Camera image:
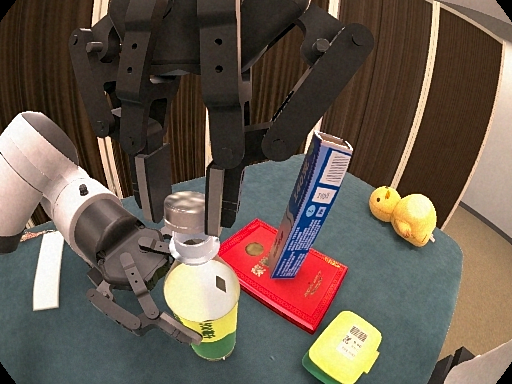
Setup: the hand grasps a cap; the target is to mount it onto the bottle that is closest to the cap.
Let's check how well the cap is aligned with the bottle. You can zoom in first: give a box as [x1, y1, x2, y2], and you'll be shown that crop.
[160, 180, 260, 280]
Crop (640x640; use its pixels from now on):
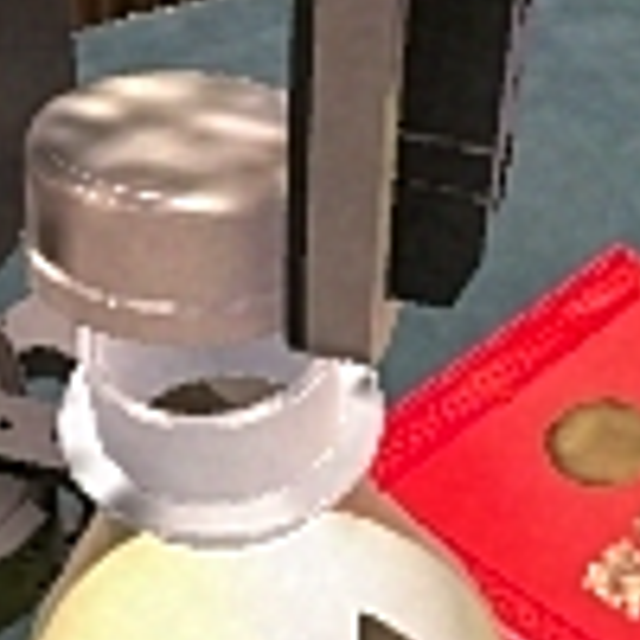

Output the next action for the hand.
Tilt the cap's upper end 6° to the left and 11° toward the viewer, pivoting on its leading end. Shift the cap 1.4 mm to the right and 2.2 mm away from the viewer. Then slide it straight on.
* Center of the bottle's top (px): (207, 328)
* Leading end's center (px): (184, 260)
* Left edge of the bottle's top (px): (75, 342)
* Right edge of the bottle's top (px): (340, 312)
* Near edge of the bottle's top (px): (221, 426)
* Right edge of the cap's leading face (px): (343, 258)
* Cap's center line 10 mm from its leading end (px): (186, 154)
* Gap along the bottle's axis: 10.3 mm
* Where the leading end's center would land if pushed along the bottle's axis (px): (195, 345)
